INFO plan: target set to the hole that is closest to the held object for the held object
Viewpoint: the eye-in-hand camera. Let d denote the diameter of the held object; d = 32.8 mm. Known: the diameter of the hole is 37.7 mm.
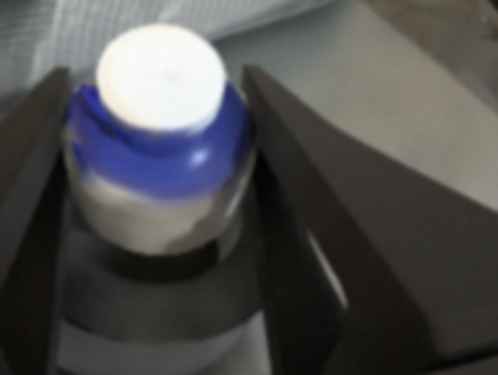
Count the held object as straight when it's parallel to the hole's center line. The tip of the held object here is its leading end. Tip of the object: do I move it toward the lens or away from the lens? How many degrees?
Toward the lens, 9°
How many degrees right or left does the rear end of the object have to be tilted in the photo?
6° right.
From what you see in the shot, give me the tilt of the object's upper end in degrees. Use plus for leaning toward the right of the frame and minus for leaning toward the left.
-6°
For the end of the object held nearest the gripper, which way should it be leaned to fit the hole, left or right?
right
